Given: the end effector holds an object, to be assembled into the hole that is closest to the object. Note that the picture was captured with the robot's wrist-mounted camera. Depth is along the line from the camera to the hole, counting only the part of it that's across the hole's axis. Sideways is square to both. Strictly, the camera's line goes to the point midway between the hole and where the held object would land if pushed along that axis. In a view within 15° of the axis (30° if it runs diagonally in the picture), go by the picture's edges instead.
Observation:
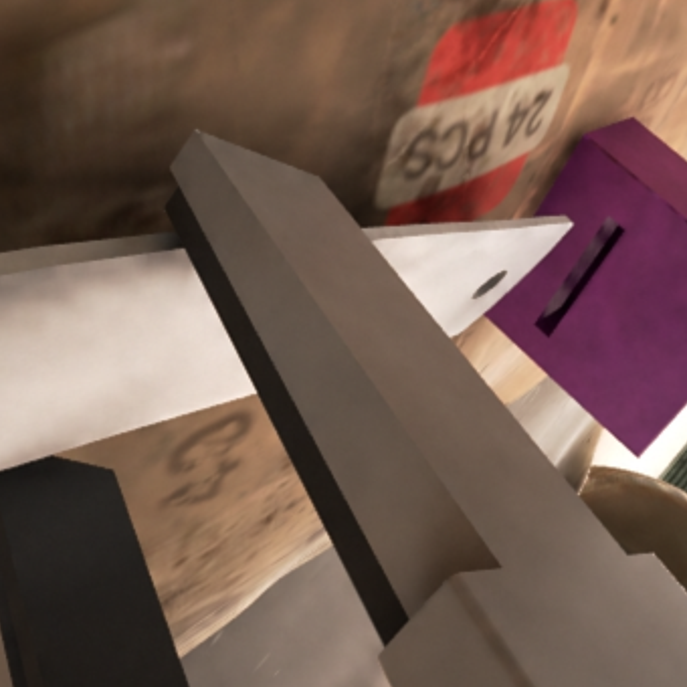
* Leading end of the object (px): (516, 276)
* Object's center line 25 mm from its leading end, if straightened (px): (438, 320)
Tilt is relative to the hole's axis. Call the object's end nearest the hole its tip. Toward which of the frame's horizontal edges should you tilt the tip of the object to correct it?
Toward the top edge
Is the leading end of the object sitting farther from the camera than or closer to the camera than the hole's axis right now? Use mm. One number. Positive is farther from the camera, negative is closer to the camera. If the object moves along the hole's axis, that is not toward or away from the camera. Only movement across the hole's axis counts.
-9
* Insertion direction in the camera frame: [0.52, -0.29, 0.81]
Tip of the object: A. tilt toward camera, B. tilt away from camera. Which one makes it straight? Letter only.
A
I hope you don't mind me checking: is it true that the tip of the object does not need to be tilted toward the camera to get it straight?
No
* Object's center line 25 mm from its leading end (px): (459, 287)
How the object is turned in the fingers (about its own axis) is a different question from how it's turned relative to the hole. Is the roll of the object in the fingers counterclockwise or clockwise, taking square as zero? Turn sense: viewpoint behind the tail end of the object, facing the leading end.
Clockwise
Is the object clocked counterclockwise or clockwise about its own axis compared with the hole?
Clockwise
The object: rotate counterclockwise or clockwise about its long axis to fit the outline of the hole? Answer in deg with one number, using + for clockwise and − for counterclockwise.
-8
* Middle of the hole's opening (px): (577, 279)
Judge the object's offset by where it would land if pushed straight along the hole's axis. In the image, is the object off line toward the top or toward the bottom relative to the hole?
Toward the top
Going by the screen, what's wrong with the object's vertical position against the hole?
It's high
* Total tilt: 18°
